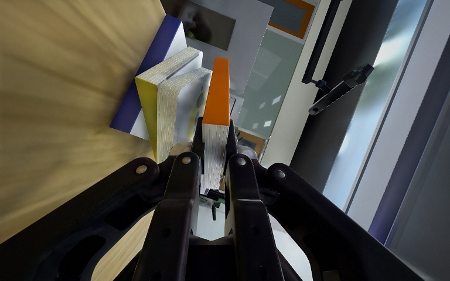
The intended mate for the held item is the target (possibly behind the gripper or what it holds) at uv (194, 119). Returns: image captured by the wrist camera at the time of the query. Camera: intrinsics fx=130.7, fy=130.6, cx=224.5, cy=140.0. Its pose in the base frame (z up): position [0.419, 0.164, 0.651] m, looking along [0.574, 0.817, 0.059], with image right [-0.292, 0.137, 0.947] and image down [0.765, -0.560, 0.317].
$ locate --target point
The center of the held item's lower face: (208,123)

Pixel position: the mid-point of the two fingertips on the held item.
(214,128)
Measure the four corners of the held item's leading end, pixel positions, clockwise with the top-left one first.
(214,56), (212,124), (203,190), (199,121)
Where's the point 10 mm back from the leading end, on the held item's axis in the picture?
(218,124)
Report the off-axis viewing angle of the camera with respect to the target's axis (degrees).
78°
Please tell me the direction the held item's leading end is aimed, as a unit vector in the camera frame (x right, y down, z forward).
[-0.99, -0.08, -0.06]
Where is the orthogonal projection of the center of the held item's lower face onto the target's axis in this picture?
(209,124)
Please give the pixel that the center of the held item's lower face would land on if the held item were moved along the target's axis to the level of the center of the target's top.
(192,118)
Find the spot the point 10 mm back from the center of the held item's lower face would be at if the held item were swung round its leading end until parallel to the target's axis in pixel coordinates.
(218,126)
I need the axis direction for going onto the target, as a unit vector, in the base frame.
[0.00, 0.00, -1.00]
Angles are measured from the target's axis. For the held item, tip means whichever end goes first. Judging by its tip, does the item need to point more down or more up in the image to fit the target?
up
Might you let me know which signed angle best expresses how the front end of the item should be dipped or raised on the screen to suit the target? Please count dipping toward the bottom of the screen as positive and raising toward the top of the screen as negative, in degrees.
-14°
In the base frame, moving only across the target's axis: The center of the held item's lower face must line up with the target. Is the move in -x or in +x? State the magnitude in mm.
+x, 6.9 mm
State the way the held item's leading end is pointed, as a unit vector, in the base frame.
[0.19, -0.14, -0.97]
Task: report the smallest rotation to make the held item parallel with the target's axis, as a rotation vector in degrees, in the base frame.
[8, 11, 0]
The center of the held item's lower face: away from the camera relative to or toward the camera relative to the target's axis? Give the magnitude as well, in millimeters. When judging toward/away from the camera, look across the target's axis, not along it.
Hard to tell from this view: somewhere between 20.0 mm toward and 2.0 mm away. I'd look again from closer, or from another side.
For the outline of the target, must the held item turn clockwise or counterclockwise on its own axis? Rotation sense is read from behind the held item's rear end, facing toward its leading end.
Clockwise
